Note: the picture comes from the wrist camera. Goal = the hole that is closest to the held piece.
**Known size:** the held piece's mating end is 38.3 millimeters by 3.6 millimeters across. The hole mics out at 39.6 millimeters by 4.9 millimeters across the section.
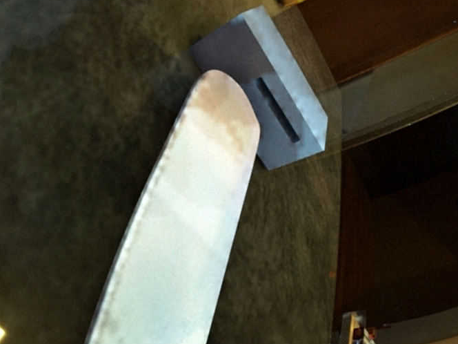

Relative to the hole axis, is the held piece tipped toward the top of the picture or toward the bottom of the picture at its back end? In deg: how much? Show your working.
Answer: Leading end at (239, 90)
50 mm back along its center line: (209, 164)
If it were straight, that would be at (188, 149)
The difference has a component of 13.3 px toward the bottom of the picture
At about 2.58 px/mm, that's 13.3 / 2.58 = 5.2 mm
Its back end leans asin(5.2 / 50) = 6° that way, so its leading end points toward the top of the picture
Final answer: Down, 6°

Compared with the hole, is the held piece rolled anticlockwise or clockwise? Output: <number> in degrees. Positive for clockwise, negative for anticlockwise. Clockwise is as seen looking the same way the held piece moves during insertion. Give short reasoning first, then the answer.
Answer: Across its leading end, its midline runs from (231, 79) to (246, 100)
Matched to the hole, that would run from (231, 79) to (247, 100)
So it's rolled about 1° clockwise
Final answer: 1

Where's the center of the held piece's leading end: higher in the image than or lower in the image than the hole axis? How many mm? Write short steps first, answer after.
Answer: Leading end at (239, 90), hole at (277, 111)
Gap along the axis ≈ 11.3 mm
Pushed straight in, it lands at (246, 81)
Its miss has a component of 27.6 px toward the top of the picture
Scale that way ≈ 1.83 px/mm
Offset = 27.6 / 1.83 = 15.1 mm
Final answer: Higher, 15.1 mm

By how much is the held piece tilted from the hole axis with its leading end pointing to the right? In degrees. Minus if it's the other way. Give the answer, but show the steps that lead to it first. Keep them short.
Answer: Leading end at (239, 90)
50 mm back along its center line: (209, 164)
If it were straight, that would be at (188, 149)
The difference has a component of 17.9 px to the right
At about 2.83 px/mm, that's 17.9 / 2.83 = 6.3 mm
Its back end leans asin(6.3 / 50) = 7° that way, so its leading end points to the left
Final answer: -7

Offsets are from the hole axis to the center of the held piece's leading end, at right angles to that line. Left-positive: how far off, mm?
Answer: 15.8 mm

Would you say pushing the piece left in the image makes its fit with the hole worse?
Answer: Yes

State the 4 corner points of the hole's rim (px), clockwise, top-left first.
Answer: (253, 80), (261, 76), (300, 140), (292, 143)

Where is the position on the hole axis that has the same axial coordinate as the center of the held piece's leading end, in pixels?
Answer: (272, 122)
